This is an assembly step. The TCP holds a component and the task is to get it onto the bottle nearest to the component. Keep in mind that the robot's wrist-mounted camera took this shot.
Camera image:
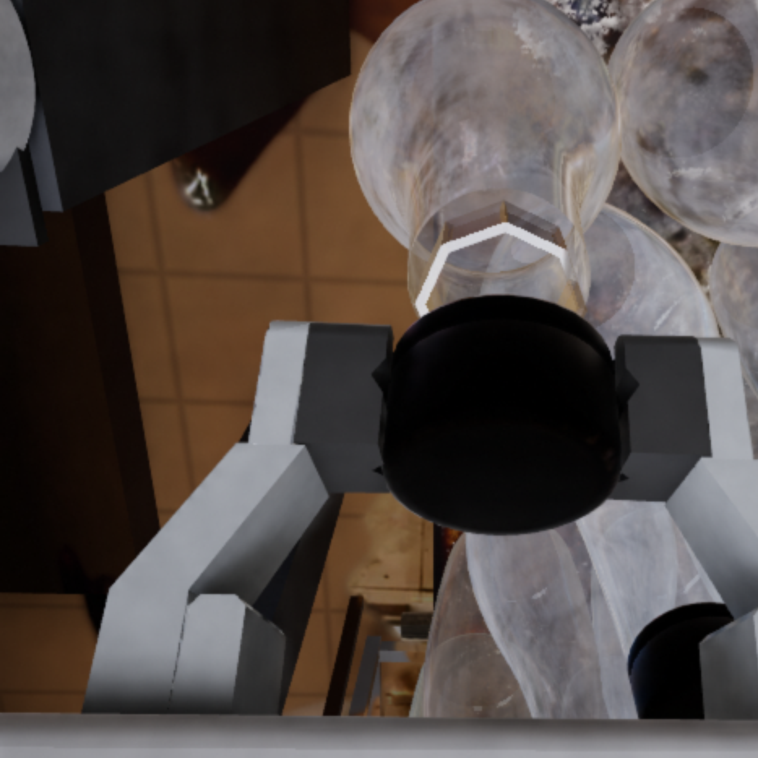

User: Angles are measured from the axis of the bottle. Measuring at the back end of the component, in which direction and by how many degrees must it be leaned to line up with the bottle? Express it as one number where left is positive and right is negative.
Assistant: -2.7°
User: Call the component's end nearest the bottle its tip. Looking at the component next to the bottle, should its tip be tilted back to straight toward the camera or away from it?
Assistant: Its tip should be tilted back away from the camera.
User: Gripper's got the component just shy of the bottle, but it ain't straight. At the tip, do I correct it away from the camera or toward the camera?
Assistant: Away
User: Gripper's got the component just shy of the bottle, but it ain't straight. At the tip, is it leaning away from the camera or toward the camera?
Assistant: Toward
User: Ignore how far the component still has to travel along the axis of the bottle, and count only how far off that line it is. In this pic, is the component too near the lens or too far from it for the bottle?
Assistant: Too far
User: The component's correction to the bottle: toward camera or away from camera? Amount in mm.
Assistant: Toward camera, 6.0 mm.
